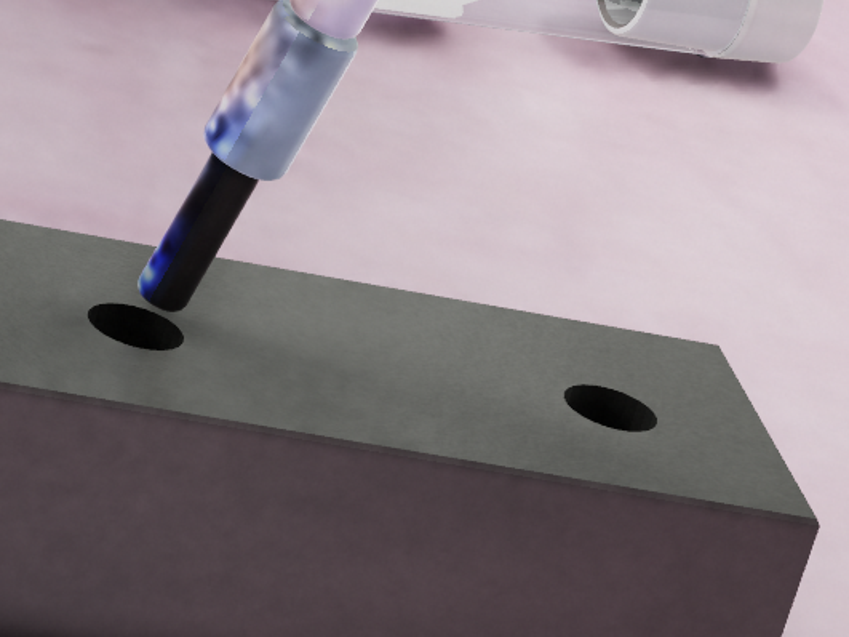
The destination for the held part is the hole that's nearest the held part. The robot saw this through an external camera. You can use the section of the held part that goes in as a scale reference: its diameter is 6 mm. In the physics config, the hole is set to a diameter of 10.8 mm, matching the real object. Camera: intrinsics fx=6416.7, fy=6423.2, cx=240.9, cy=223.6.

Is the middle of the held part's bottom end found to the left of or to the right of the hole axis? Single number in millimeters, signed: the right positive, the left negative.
1.5
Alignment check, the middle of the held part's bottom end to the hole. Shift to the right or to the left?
Left
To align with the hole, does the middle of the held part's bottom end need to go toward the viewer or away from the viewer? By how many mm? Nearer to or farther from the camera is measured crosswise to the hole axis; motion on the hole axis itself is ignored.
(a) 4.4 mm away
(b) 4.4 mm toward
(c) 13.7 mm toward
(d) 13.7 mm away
b
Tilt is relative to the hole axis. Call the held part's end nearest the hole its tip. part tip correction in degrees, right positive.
13
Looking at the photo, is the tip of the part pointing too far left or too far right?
It's pointing too far left.
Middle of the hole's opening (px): (135, 326)
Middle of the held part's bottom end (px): (157, 300)
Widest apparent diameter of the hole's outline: 100 px
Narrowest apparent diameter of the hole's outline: 39 px
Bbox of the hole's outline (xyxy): [87, 303, 184, 350]
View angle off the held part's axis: 68°
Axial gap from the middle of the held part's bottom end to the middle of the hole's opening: 1.9 mm
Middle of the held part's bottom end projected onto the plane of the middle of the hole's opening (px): (153, 315)
